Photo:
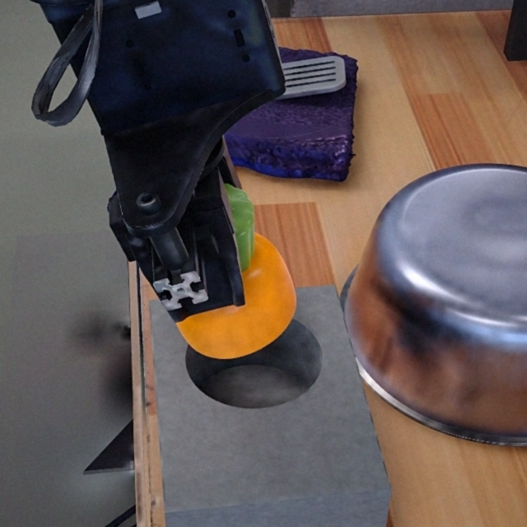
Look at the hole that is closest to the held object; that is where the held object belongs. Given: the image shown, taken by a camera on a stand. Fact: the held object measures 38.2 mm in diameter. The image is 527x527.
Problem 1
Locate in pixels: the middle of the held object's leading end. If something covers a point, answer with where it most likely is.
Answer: (239, 312)
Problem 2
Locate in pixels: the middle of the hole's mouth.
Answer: (254, 357)
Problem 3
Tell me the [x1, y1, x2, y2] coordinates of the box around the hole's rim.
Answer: [185, 309, 322, 408]
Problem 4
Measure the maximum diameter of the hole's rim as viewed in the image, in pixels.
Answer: 137 px
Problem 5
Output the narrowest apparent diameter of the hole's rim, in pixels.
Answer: 98 px
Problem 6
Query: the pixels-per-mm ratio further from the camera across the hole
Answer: 2.3
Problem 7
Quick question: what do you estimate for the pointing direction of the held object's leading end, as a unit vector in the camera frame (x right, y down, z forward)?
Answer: [0.26, 0.67, 0.70]
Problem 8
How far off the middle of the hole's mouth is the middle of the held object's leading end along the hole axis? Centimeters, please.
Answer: 1.4 cm
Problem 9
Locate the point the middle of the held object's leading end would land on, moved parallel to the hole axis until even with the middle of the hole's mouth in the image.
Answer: (239, 344)
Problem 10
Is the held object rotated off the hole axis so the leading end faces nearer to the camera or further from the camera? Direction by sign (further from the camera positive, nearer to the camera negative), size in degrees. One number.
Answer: +5
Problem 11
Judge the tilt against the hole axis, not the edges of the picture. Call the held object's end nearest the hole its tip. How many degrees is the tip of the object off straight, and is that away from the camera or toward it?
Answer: 5°, away from the camera
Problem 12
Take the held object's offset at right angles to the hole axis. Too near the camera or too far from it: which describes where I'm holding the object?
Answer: Too far from it.
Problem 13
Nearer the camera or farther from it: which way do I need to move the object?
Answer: Nearer the camera.
